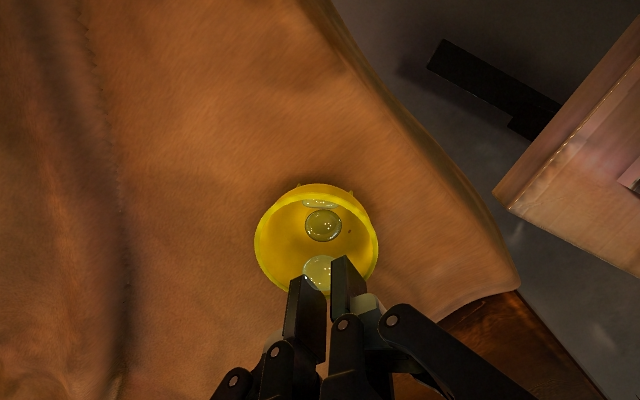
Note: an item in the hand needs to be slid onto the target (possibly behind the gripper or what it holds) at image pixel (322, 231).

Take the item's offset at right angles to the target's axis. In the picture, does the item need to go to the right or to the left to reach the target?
It needs to go to the left.
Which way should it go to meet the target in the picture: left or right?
Left
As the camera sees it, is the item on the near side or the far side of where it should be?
the far side
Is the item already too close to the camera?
No
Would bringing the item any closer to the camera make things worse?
No
